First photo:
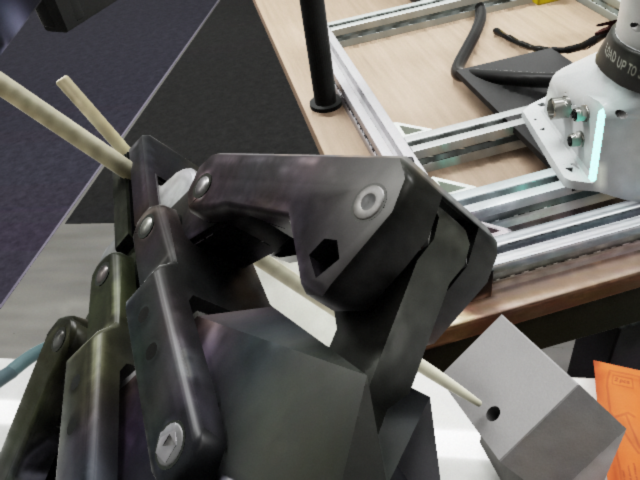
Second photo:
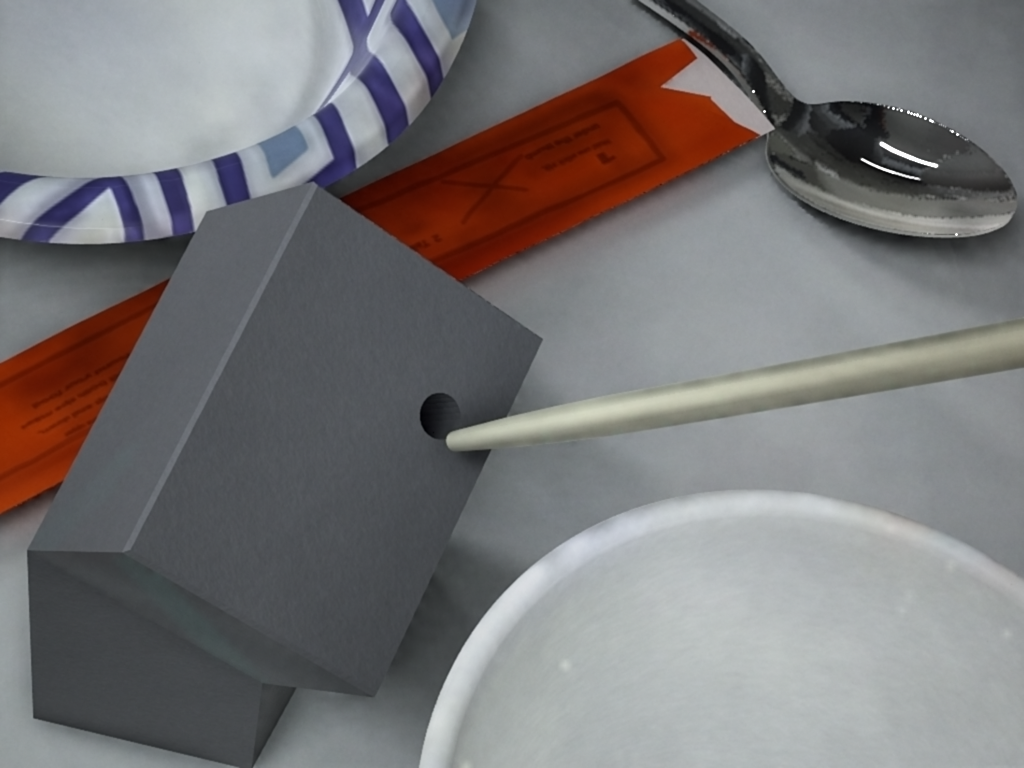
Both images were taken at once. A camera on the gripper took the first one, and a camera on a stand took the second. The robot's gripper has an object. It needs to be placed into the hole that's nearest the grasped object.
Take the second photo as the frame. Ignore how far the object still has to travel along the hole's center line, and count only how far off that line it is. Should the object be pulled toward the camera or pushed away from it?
pushed

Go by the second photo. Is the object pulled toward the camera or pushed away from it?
pulled

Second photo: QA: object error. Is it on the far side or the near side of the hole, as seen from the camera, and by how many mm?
Near side, 1.2 mm

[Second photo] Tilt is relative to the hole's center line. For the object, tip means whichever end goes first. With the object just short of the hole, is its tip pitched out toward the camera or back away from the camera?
Out toward the camera

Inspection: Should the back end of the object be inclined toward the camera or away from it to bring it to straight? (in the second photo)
The back end should be inclined 5° toward the camera.

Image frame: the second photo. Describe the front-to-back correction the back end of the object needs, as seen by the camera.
Leaning toward the camera

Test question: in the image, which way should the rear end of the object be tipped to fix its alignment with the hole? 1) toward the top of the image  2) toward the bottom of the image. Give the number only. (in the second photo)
2

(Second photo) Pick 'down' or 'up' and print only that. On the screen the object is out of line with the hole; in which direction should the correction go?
up

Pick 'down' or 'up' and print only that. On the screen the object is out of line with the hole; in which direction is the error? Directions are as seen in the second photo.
down
